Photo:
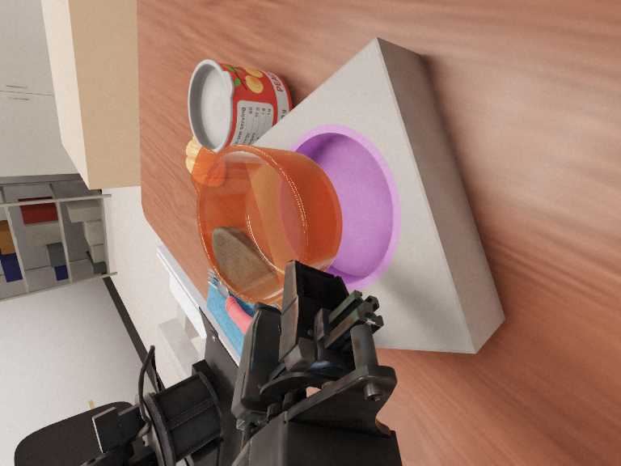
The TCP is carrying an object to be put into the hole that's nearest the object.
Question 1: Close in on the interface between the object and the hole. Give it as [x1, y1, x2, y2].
[190, 30, 490, 330]
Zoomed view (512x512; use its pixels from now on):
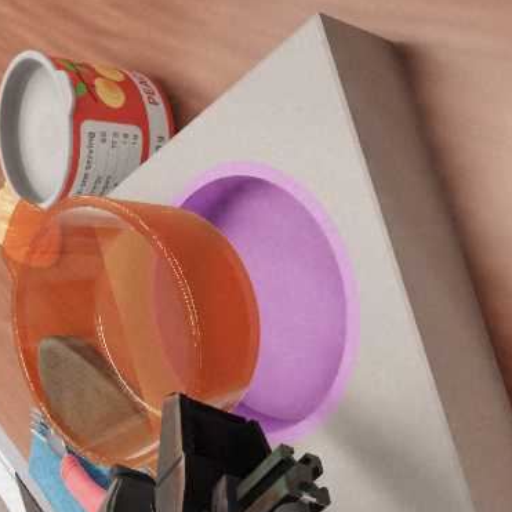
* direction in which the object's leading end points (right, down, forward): [0.62, -0.18, 0.77]
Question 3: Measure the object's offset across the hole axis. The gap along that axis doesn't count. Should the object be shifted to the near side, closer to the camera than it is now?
Yes
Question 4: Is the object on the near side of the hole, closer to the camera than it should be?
No
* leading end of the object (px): (169, 320)
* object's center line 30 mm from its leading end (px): (108, 334)
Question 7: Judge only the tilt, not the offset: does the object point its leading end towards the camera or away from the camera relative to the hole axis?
away
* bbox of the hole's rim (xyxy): [154, 175, 346, 433]
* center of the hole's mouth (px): (234, 309)
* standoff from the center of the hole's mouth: 5.8 mm
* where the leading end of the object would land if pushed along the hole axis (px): (181, 318)
